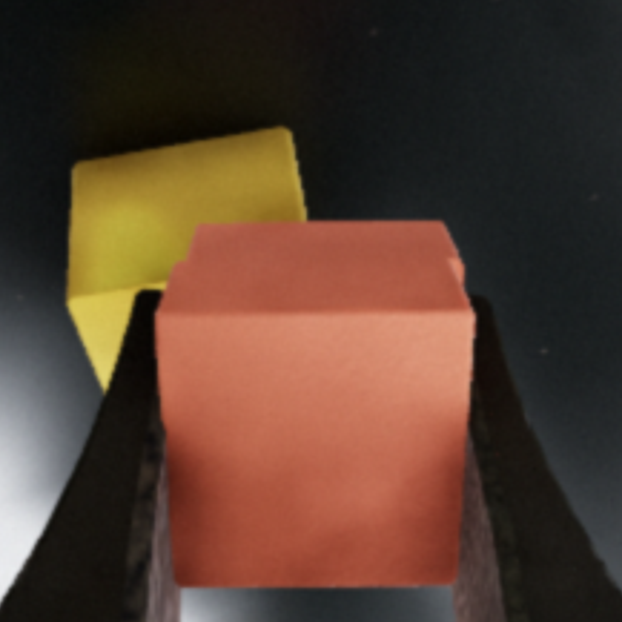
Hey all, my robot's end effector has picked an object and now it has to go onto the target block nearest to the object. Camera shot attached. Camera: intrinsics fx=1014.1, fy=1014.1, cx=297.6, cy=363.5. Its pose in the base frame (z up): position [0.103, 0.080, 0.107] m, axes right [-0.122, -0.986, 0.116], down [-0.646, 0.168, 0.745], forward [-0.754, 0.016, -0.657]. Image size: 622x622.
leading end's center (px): x=320, y=341
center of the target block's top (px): x=211, y=357
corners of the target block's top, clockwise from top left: x=62, y=298, x=315, y=254, x=338, y=407, x=124, y=443
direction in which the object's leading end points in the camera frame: [0.00, -0.41, 0.91]
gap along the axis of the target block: 9 mm
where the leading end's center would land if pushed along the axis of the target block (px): x=312, y=295
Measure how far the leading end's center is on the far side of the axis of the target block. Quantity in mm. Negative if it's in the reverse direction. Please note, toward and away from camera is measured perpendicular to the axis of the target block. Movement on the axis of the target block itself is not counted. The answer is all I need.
-10
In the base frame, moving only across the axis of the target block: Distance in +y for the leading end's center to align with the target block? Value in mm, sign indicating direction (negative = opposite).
17
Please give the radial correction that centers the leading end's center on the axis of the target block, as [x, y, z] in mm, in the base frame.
[-9.4, 16.6, 0.0]
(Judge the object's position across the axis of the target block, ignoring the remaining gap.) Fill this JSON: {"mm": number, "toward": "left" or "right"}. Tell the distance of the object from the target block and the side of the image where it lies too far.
{"mm": 16, "toward": "right"}
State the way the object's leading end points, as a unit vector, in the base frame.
[-0.42, -0.05, -0.91]
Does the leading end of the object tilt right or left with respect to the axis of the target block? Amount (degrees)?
right, 5°
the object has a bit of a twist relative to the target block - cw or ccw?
cw
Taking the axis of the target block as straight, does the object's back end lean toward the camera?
yes
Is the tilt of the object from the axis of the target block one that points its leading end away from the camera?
yes
